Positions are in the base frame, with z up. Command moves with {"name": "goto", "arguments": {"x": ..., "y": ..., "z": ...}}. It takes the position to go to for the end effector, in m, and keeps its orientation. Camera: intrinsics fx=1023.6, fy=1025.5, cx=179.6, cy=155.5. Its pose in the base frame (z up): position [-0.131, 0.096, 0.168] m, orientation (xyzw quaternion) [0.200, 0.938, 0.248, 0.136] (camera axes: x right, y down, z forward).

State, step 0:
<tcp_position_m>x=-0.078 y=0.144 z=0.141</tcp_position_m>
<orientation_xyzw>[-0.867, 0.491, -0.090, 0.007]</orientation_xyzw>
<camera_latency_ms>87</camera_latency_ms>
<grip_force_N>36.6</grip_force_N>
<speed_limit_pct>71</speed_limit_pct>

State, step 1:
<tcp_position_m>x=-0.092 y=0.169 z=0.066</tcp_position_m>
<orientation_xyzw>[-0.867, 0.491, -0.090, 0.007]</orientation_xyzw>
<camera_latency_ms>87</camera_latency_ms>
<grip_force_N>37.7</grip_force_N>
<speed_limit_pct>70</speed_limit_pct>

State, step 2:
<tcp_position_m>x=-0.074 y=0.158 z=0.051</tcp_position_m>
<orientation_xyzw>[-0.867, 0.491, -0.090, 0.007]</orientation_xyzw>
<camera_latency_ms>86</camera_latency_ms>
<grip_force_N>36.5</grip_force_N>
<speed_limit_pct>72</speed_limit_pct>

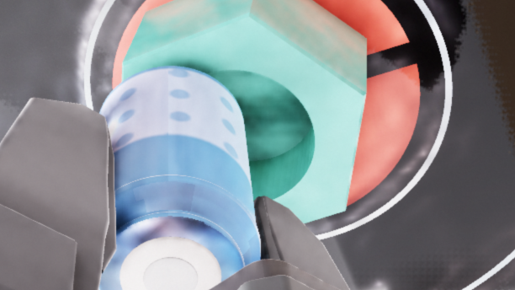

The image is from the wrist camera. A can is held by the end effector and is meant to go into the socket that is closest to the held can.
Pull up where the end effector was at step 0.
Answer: x=-0.078 y=0.144 z=0.141
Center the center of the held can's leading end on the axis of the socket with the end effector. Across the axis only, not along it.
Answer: {"name": "goto", "arguments": {"x": -0.081, "y": 0.165, "z": 0.051}}
